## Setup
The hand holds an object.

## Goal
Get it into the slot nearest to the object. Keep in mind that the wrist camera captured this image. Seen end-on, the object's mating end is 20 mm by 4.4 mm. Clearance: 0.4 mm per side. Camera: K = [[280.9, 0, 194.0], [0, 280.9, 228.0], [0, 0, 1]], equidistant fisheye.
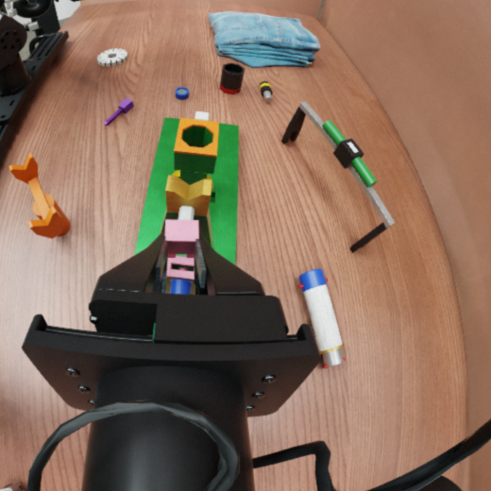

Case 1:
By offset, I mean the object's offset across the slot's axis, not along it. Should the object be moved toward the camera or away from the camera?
away from the camera
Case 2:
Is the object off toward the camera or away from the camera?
toward the camera
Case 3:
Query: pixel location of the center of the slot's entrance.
[182, 267]
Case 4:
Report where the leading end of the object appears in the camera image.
[181, 256]
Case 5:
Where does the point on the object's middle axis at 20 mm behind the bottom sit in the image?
[181, 246]
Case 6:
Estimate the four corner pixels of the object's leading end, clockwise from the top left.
[167, 253], [194, 253], [194, 258], [167, 258]
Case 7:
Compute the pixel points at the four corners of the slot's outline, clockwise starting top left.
[171, 263], [194, 265], [193, 271], [170, 268]
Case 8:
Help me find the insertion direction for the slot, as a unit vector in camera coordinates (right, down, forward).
[-0.05, 0.43, 0.90]
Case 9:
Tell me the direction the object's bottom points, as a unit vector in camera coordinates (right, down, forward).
[-0.06, 0.43, 0.90]
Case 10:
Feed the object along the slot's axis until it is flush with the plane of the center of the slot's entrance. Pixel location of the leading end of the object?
[180, 274]
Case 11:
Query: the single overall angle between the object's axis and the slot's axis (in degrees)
0 degrees
